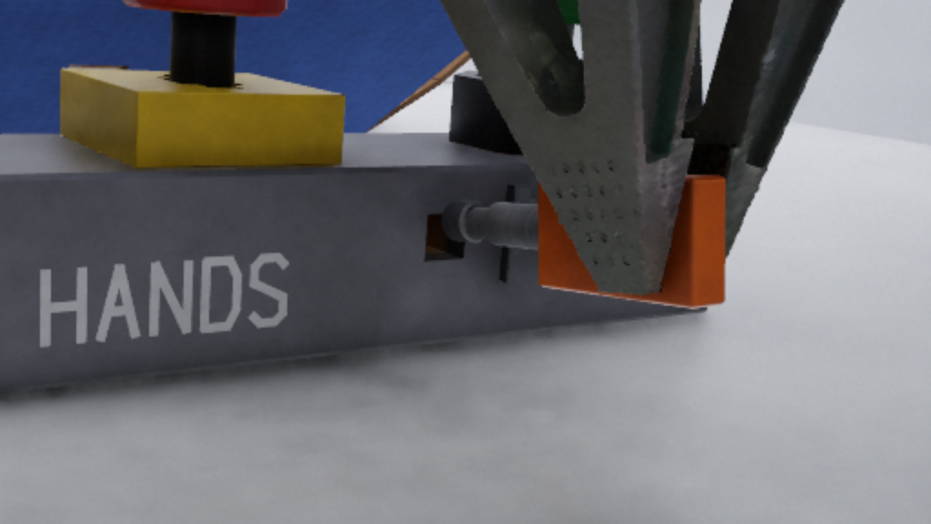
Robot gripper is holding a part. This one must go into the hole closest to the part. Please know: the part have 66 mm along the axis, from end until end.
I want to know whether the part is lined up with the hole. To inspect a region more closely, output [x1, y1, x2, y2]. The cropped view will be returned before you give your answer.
[370, 130, 560, 320]
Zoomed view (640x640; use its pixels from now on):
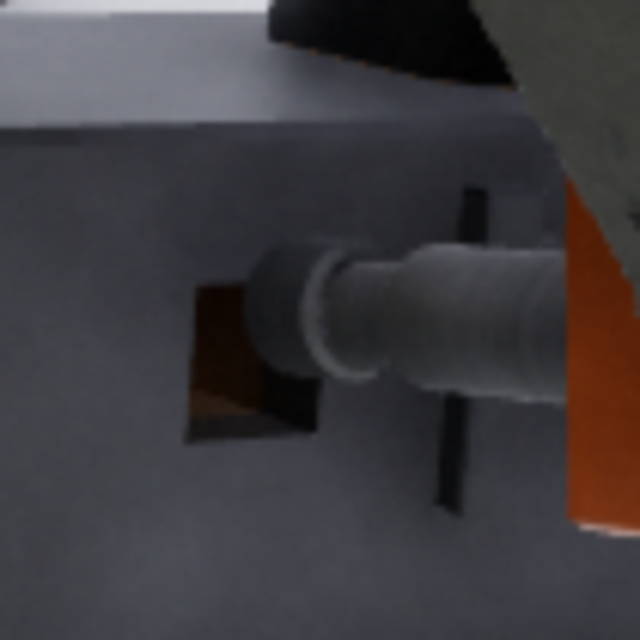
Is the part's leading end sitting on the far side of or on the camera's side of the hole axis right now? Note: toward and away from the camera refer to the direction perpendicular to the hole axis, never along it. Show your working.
Leading end at (294, 304), hole at (257, 360)
Gap along the axis ≈ 3.7 mm
Pushed straight in, it lands at (257, 292)
Its miss has a component of 22.7 px towards the camera
Scale that way ≈ 13.74 px/mm
Offset = 22.7 / 13.74 = 1.7 mm
=> Camera's side
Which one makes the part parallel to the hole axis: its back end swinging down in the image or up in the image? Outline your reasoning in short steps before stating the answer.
Leading end at (294, 304)
30 mm back along its center line: (632, 334)
If it were straight, that would be at (620, 418)
The difference has a component of 83.5 px up in the image
At about 19.21 px/mm, that's 83.5 / 19.21 = 4.3 mm
Its back end leans asin(4.3 / 30) = 8° that way, so its leading end points down in the image
=> Down
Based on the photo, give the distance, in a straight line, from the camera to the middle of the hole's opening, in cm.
25.2 cm
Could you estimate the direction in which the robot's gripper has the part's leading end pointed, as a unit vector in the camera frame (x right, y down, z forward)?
[-0.59, -0.08, 0.80]
